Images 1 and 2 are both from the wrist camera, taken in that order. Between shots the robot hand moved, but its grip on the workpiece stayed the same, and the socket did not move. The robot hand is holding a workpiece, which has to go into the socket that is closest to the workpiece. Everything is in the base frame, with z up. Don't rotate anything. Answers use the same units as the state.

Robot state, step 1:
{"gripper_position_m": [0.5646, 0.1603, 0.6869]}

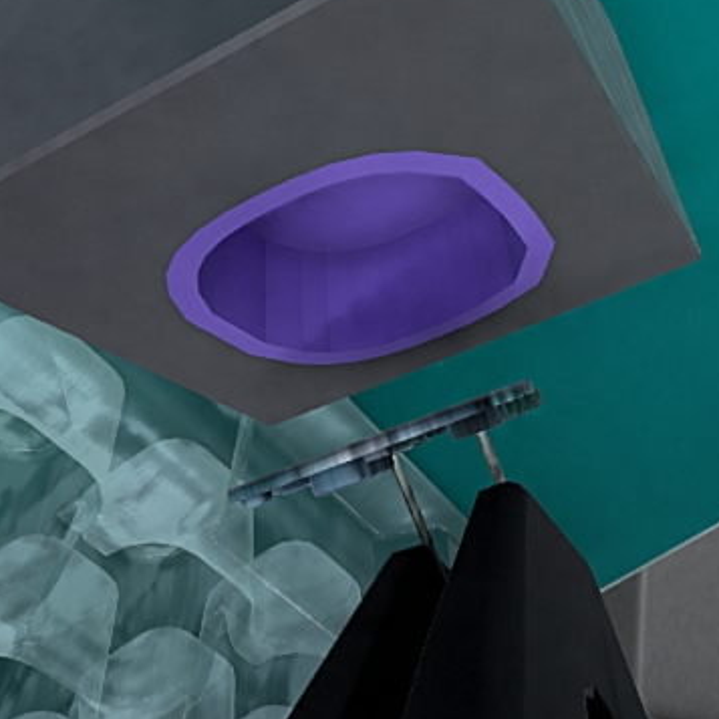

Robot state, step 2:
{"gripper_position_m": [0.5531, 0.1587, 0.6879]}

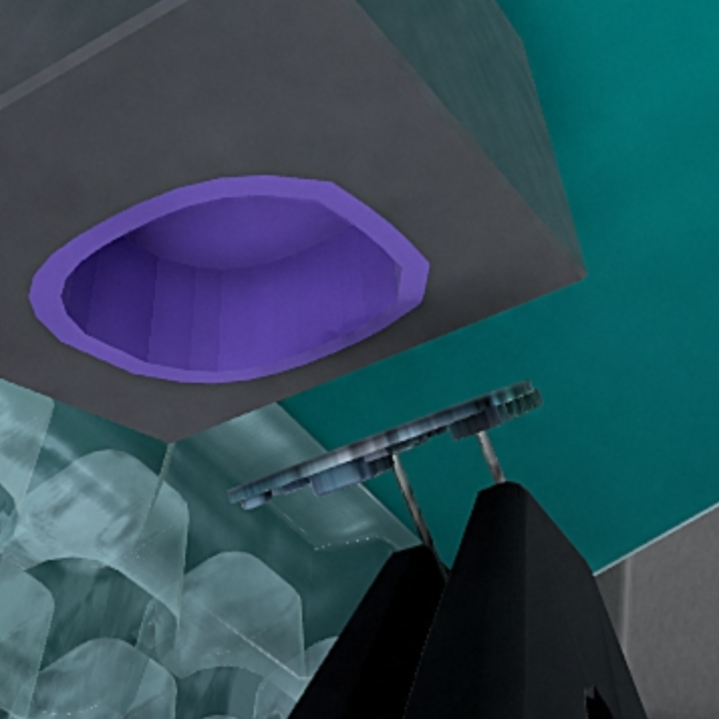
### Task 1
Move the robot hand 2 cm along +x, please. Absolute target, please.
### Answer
[0.5731, 0.1587, 0.6879]
